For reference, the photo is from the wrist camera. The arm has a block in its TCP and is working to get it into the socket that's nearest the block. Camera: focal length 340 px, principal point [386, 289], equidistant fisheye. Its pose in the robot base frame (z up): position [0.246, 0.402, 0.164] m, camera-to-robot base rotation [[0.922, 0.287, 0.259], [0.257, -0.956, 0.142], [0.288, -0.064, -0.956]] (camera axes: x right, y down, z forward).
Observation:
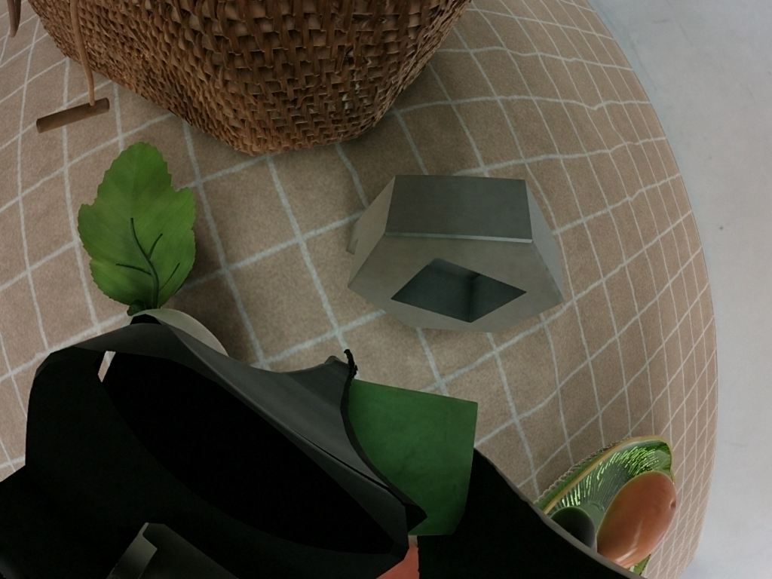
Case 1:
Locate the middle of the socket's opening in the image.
[455, 295]

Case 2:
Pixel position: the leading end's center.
[389, 394]

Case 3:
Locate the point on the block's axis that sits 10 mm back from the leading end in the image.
[383, 430]

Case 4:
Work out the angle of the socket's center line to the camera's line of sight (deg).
63

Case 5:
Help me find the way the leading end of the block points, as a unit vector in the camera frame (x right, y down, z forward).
[0.15, -0.89, 0.44]

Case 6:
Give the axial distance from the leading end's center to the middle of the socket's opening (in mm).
40.0

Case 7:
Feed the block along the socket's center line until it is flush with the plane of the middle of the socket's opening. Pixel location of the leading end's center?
[408, 265]

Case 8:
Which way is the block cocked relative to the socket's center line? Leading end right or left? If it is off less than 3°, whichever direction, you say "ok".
ok

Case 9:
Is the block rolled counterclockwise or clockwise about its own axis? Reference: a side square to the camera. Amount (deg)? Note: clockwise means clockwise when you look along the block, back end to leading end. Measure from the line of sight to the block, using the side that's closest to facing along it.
20° clockwise

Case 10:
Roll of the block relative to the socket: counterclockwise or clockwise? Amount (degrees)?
0°

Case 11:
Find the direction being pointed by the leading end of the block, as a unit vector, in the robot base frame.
[0.00, 0.95, -0.32]

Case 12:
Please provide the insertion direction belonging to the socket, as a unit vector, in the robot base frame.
[0.00, 0.95, -0.32]

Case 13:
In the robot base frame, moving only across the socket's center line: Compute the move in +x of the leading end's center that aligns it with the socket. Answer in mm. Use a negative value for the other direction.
+22.6

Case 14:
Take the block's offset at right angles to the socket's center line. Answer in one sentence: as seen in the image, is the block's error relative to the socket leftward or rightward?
Its error is leftward.

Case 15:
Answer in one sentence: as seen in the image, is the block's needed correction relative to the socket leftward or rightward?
Its needed correction is rightward.

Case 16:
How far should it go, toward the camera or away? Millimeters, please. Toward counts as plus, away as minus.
-17.4 mm

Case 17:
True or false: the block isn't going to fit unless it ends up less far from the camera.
False

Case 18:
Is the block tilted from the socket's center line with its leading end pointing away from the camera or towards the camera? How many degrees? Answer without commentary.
0°

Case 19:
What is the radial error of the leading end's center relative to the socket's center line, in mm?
24.1
